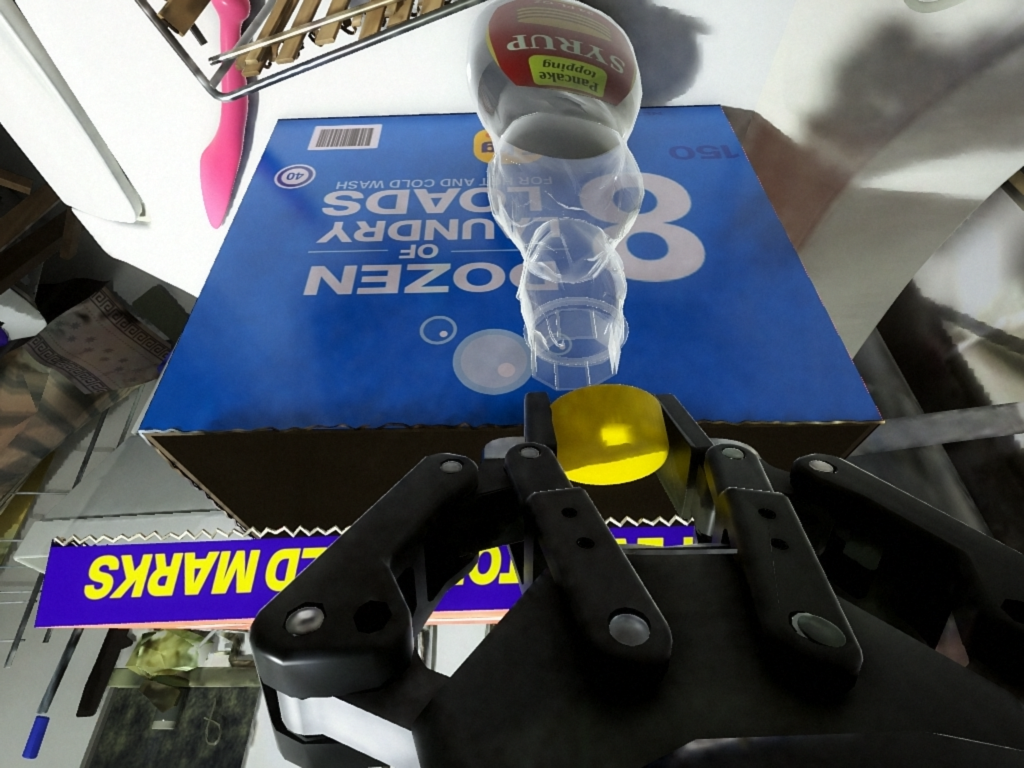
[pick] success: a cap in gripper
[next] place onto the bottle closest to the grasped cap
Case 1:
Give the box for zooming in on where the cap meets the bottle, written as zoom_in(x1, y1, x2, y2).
zoom_in(460, 240, 720, 500)
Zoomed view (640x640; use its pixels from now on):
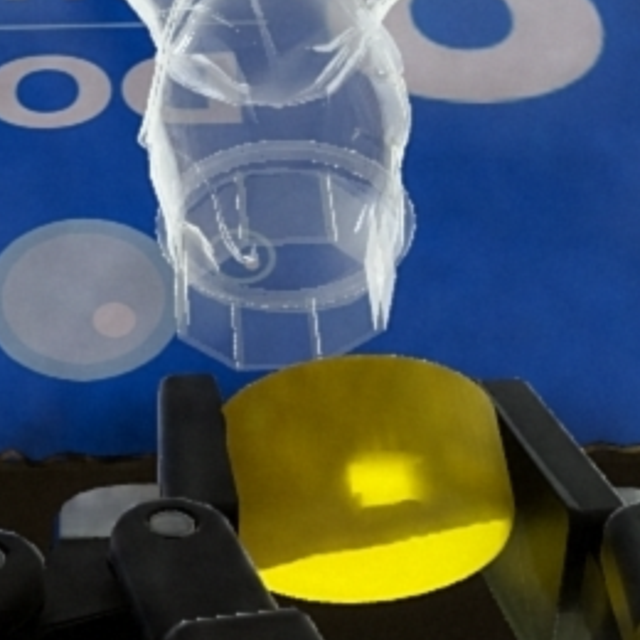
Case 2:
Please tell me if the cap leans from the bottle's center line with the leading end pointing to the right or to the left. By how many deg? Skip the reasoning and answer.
Left, 1 degree
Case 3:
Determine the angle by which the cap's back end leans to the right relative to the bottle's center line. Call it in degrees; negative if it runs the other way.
+1
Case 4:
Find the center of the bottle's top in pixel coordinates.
(283, 308)
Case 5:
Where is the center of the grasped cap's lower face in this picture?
(350, 432)
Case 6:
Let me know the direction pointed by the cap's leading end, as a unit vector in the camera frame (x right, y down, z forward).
[-0.02, -0.81, 0.58]
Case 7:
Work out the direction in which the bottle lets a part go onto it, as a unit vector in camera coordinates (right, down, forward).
[-0.01, -0.81, 0.59]
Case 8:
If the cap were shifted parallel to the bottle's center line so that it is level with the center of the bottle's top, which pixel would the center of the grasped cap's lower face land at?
(334, 305)
